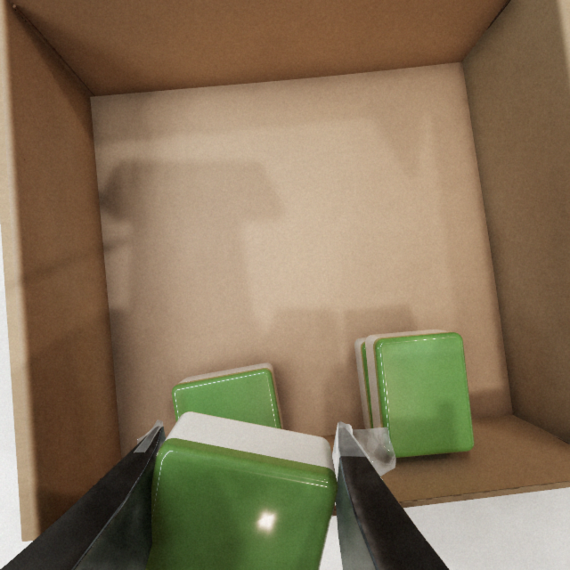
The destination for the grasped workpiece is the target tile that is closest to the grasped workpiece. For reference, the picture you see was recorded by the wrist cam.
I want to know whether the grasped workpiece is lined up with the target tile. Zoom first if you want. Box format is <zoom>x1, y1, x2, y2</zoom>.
<zoom>120, 300, 390, 570</zoom>
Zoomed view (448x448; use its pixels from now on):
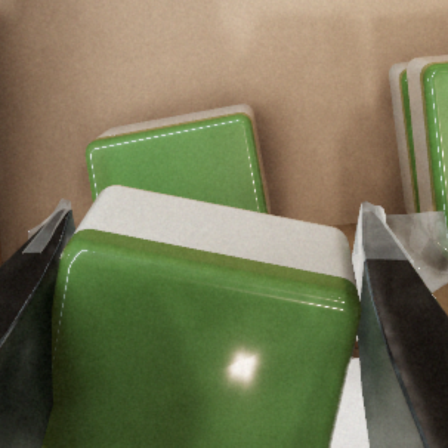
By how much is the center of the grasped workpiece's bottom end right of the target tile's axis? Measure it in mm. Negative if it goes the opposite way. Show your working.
Leading end at [210, 287], target tile at [176, 193]
Gap along the axis ≈ 47.9 mm
Pushed straight on, it lands at [228, 202]
Its miss has a component of 52.6 px right
Scale that way ≈ 3.92 px/mm
Offset = 52.6 / 3.92 = 13.4 mm
So: 13.4
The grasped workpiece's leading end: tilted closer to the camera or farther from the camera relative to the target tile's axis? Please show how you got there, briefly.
Leading end at [210, 287]
20 mm back along its center line: [194, 371]
If it were straight, that would be at [196, 349]
The difference has a component of 22.2 px farther from the camera
At about 7.09 px/mm, that's 22.2 / 7.09 = 3.1 mm
Its back end leans asin(3.1 / 20) = 9° that way, so its leading end points closer to the camera
So: Closer
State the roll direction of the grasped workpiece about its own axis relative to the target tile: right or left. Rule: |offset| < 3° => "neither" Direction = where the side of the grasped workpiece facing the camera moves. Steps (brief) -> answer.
Across its leading end, its midline runs from [90, 264] to [329, 310]
Matched to the target tile, that would run from [91, 306] to [330, 268]
So it's rolled about 21° right
So: Right
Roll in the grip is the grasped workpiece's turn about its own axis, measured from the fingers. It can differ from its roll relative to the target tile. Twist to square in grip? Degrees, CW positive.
-12°
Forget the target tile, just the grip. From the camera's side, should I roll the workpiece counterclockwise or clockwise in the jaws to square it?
counterclockwise
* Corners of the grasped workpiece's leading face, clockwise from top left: [105, 178], [348, 225], [311, 393], [75, 347]
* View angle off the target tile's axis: 18°
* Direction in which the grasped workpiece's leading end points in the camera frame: [0.01, -0.11, 0.99]
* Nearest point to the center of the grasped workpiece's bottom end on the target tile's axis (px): [134, 273]
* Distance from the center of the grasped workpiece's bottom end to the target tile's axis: 13.6 mm
